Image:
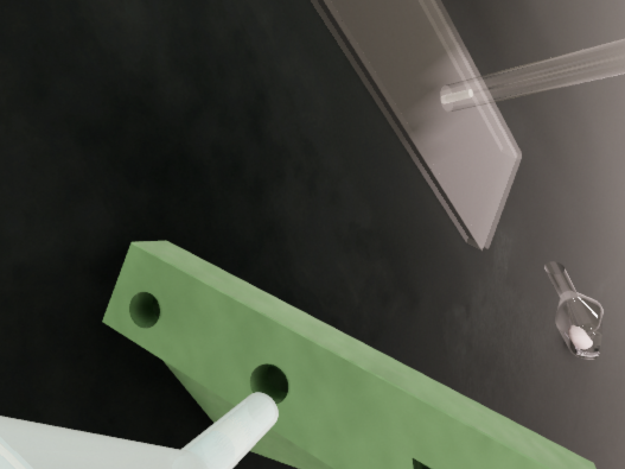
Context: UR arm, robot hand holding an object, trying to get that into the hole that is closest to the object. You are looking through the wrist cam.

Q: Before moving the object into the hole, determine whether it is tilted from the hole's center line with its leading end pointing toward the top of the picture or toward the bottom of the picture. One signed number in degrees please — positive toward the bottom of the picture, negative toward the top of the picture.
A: -5.3
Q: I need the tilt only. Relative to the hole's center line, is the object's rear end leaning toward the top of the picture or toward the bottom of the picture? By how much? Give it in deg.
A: Down, 5.3°
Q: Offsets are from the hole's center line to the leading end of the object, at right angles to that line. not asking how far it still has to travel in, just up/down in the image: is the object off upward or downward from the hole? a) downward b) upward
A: a
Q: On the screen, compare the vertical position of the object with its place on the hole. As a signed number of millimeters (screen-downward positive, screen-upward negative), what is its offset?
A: +3.5 mm
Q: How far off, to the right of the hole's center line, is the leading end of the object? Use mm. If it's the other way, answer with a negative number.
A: +3.0
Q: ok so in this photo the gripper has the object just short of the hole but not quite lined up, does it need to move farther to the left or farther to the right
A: farther to the left
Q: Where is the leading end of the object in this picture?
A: (261, 410)
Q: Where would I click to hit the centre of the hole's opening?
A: (268, 384)
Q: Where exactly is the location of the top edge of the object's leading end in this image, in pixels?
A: (260, 392)
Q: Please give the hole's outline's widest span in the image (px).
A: 43 px
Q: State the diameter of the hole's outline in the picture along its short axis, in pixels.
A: 37 px
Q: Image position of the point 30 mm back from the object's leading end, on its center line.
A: (210, 456)
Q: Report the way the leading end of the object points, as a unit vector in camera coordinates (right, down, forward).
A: [0.50, -0.09, 0.86]
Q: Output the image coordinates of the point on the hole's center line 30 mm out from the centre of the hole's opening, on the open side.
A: (227, 412)
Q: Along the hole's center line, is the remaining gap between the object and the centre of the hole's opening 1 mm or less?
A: No
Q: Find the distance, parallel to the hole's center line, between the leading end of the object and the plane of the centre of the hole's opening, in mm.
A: 14.1 mm
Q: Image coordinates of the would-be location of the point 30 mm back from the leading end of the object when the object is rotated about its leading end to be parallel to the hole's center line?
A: (214, 445)
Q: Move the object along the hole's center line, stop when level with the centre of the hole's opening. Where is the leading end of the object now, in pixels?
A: (278, 397)
